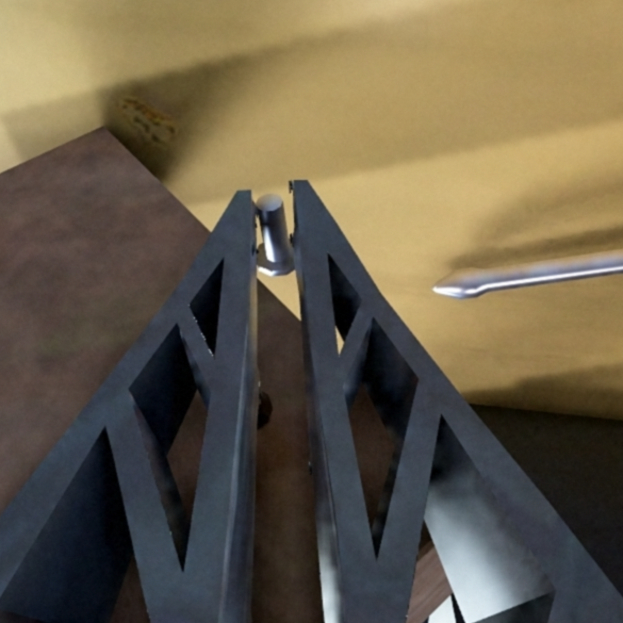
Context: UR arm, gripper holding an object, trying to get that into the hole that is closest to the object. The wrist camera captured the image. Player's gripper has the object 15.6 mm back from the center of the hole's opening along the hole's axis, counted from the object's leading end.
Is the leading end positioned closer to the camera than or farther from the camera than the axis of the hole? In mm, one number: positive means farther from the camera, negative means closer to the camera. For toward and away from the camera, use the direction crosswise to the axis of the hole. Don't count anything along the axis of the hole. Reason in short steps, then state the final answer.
Leading end at (280, 264), hole at (246, 409)
Gap along the axis ≈ 15.6 mm
Pushed straight in, it lands at (294, 346)
Its miss has a component of 49.4 px farther from the camera
Scale that way ≈ 6.84 px/mm
Offset = 49.4 / 6.84 = 7.2 mm
Answer: 7.2
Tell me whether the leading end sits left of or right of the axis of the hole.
right
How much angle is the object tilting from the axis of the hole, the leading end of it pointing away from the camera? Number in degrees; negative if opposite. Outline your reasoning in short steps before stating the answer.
If it were straight, the object would be seen about 44° from end-on
It's seen about 43° from end-on
Its rear end leans 44 - 43 = 1° closer to the camera, so its leading end points farther from the camera
Answer: 1
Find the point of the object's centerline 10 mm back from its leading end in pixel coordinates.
(268, 197)
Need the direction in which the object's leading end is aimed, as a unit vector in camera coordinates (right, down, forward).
[0.11, 0.72, 0.68]
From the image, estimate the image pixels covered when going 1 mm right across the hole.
8.4
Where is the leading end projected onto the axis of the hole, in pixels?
(222, 330)
